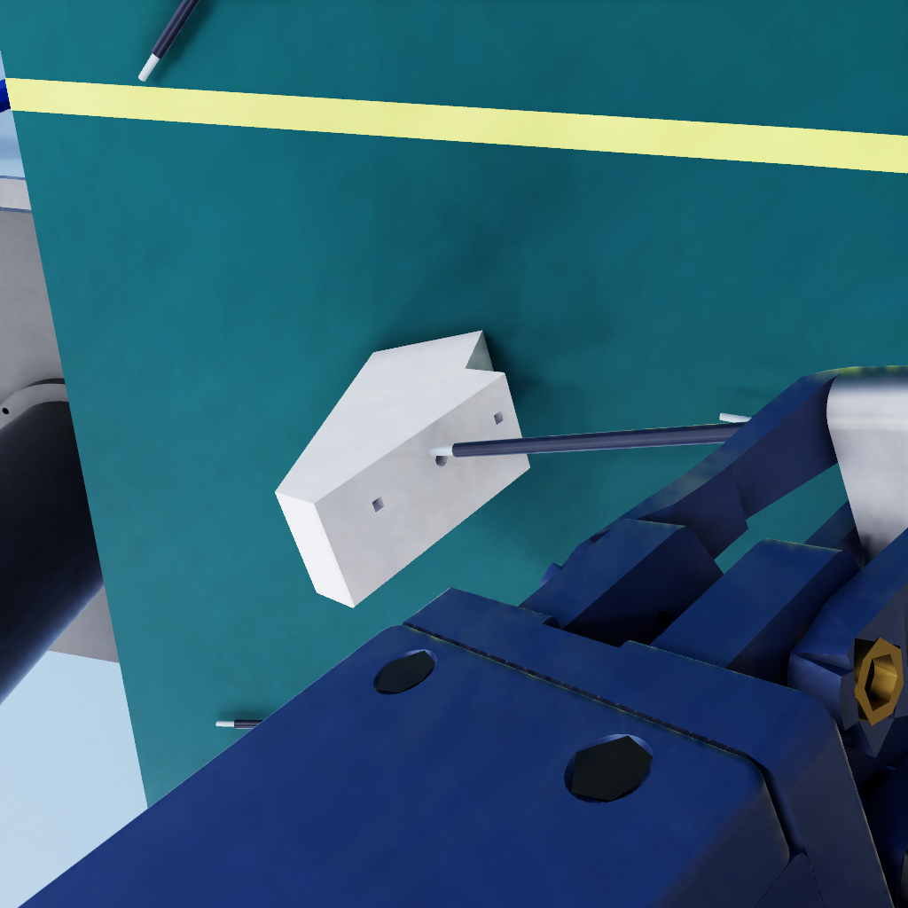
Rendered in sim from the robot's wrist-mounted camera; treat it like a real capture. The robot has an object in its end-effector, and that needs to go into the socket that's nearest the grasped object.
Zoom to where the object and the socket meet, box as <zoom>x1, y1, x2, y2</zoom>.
<zoom>390, 400, 490, 500</zoom>
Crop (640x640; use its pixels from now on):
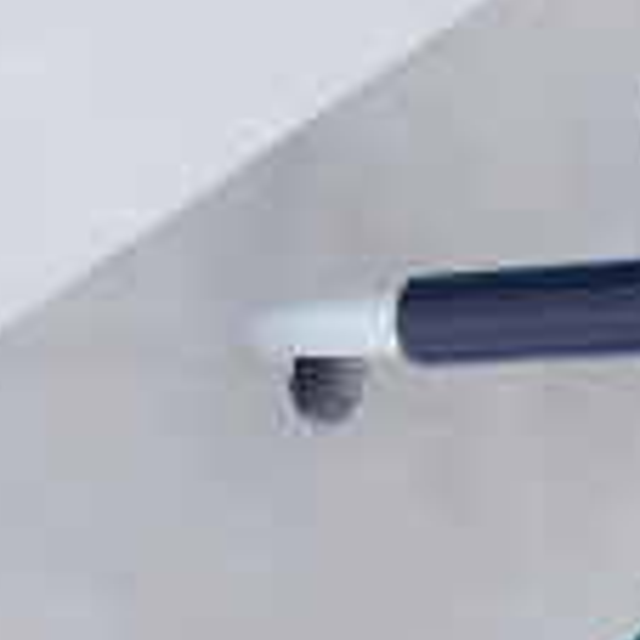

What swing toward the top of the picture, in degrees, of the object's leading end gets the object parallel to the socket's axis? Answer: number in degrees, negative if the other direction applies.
10.3

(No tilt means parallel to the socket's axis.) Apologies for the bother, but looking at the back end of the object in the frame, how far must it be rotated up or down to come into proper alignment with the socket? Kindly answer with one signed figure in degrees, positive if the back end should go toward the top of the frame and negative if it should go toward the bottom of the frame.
-10.3°

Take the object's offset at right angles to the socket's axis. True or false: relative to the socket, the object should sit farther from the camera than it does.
True

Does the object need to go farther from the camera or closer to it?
Farther from the camera, by 6.7 mm.

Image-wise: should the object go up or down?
Down

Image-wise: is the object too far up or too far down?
Too far up

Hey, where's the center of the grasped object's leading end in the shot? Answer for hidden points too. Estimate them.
(269, 331)

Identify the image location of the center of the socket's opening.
(329, 376)

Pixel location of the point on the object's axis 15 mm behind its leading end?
(510, 315)

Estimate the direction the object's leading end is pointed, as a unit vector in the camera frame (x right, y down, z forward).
[-0.70, 0.04, 0.72]

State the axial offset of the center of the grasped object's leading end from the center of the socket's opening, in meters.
0.0026 m

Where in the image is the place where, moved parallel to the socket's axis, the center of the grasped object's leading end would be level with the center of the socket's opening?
(229, 323)

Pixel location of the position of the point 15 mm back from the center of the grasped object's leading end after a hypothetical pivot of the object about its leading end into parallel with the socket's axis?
(508, 380)
